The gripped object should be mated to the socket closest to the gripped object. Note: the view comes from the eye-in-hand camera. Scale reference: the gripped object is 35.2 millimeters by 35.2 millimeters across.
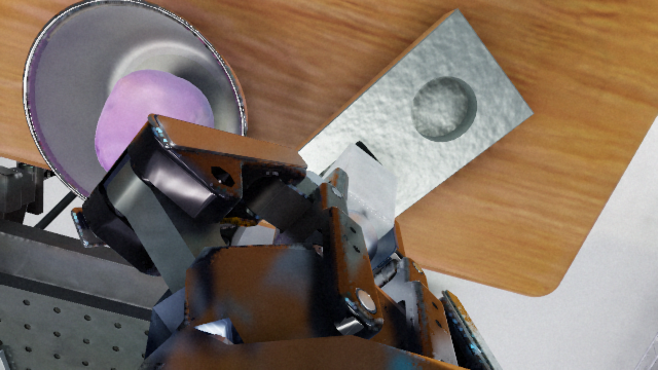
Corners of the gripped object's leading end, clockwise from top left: [351, 141], [399, 178], [361, 219], [315, 185]
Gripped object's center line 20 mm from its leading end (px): [354, 195]
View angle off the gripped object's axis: 22°
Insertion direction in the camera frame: [0.06, -0.33, 0.94]
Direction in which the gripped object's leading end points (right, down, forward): [0.13, -0.37, 0.92]
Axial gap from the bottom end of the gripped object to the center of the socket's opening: 3 mm
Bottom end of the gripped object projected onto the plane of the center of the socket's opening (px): [356, 180]
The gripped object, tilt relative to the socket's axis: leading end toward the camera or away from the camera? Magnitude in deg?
2° toward
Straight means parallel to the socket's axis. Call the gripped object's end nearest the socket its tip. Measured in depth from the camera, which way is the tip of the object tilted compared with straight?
Toward the camera
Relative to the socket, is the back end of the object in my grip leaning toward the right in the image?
No
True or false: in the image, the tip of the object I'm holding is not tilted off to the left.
True
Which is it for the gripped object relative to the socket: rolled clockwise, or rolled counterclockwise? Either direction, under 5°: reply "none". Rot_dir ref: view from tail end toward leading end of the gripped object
Counterclockwise
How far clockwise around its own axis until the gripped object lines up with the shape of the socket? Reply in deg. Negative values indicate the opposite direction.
11
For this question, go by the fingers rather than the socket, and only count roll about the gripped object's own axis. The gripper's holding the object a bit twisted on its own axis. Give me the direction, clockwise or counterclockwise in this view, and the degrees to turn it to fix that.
Clockwise, 6°
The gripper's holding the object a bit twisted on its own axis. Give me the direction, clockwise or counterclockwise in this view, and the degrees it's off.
Counterclockwise, 6°
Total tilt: 5°
